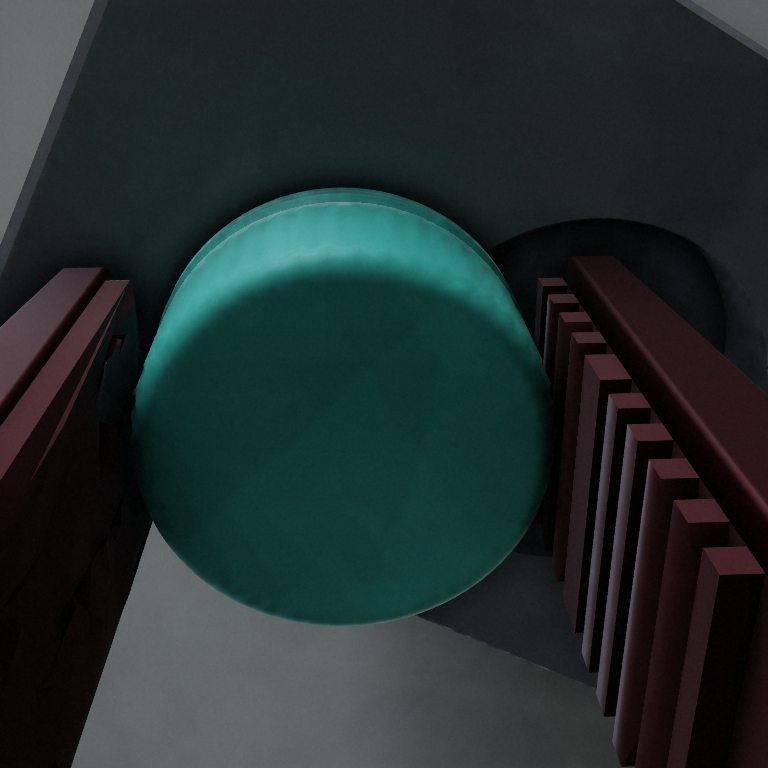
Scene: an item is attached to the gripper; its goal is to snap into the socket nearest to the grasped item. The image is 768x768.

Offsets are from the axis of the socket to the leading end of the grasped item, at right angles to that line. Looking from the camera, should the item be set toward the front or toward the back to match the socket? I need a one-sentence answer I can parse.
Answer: It should be set toward the back.

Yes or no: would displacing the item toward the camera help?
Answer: No

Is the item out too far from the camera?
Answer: No

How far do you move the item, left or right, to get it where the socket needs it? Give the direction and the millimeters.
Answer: 20 mm right
